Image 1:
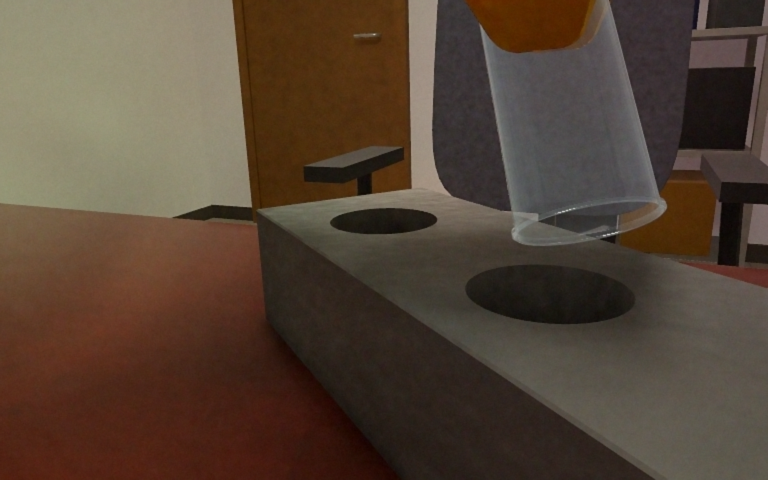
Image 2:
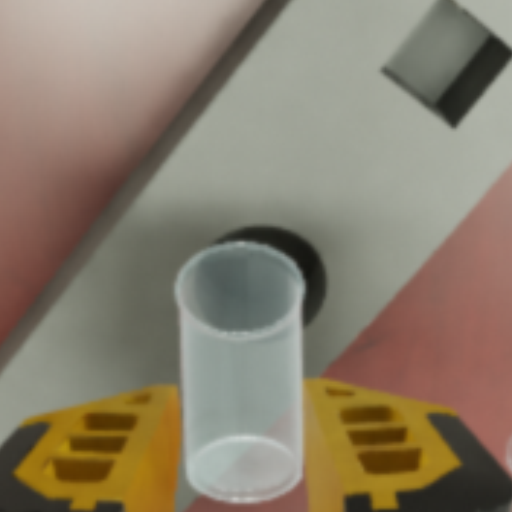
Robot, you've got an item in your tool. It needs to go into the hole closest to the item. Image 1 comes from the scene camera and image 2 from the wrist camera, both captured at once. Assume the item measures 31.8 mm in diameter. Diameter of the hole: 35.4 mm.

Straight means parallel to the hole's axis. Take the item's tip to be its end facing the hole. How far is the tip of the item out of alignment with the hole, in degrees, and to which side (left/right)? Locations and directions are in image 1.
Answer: 15 degrees, right

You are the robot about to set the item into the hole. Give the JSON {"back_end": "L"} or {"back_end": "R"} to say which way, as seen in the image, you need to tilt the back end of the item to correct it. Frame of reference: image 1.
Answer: {"back_end": "R"}

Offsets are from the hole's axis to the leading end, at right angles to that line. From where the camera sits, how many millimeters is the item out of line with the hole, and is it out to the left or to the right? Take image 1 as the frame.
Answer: 7 mm, to the right

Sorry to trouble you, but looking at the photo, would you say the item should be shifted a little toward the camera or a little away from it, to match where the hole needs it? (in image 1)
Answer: toward

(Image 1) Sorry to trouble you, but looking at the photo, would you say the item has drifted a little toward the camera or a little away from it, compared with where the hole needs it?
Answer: away

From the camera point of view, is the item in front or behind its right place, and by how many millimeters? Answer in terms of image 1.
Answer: Behind, 5 mm
